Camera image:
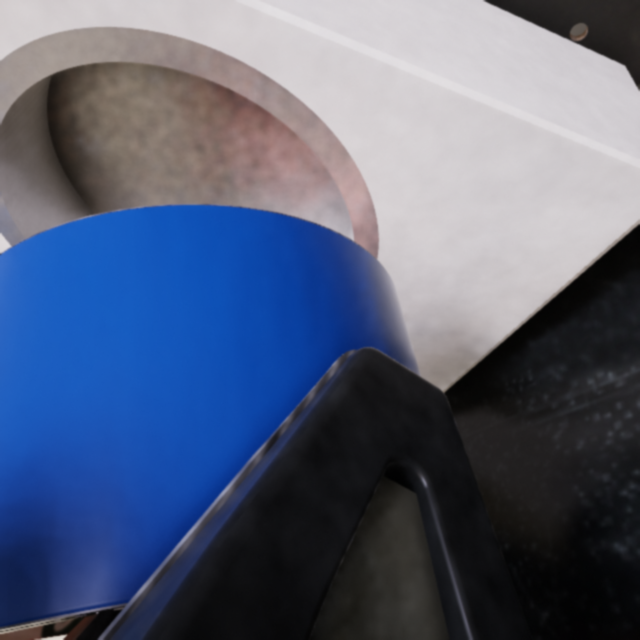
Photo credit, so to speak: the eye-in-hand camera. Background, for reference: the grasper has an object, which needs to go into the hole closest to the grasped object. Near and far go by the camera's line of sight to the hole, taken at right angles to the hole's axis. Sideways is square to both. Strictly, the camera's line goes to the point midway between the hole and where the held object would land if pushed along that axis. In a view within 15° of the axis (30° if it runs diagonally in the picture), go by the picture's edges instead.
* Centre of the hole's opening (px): (181, 239)
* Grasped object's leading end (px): (201, 343)
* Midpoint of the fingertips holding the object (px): (376, 387)
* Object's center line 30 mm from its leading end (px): (209, 490)
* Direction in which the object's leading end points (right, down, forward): [-0.16, -0.86, 0.49]
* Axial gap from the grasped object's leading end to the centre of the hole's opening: 29 mm
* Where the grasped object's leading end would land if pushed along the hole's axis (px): (232, 246)
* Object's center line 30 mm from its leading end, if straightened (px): (156, 484)
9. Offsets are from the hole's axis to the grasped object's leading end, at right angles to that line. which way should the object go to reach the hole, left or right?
left
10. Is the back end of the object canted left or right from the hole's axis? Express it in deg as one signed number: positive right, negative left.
18
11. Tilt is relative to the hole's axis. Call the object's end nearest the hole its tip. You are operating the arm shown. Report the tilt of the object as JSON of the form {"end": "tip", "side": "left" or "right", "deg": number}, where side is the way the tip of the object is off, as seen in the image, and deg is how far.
{"end": "tip", "side": "left", "deg": 18}
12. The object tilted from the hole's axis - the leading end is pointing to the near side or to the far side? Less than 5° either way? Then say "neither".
neither
